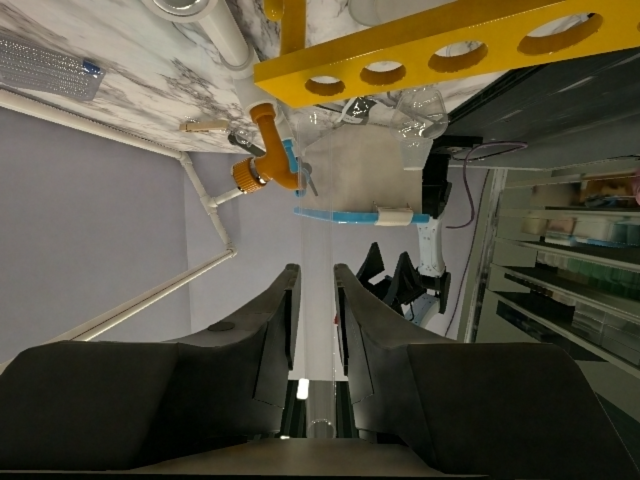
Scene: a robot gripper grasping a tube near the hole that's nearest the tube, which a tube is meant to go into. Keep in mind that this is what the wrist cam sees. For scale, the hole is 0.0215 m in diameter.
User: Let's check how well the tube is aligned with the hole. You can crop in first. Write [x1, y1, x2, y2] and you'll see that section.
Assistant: [240, 30, 470, 260]
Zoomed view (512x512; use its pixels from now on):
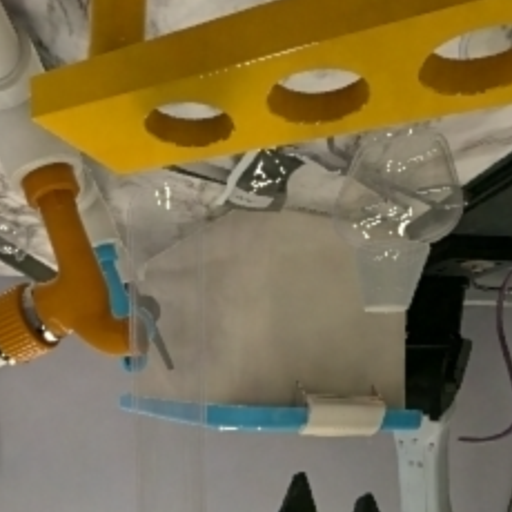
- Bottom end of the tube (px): (163, 182)
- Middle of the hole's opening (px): (189, 126)
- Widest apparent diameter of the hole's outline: 88 px
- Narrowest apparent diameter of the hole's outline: 43 px
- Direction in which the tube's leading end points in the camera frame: [-0.02, -0.99, -0.11]
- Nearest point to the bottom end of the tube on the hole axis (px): (186, 182)
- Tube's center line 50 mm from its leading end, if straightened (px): (156, 381)
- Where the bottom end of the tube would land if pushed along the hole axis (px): (166, 126)

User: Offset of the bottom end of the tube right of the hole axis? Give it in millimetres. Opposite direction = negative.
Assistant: -5.8

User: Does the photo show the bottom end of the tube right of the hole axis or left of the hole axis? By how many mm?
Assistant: Left, 5.8 mm

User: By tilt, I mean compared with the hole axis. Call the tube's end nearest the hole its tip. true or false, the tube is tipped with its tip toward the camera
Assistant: false

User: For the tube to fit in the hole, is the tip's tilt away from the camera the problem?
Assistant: Yes

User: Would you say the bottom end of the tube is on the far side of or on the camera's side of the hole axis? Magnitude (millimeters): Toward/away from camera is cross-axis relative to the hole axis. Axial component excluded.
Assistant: Far side, 0.6 mm

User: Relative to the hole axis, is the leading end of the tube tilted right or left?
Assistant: Left

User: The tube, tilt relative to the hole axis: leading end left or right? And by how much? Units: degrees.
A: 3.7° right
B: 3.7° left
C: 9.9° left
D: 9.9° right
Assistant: B
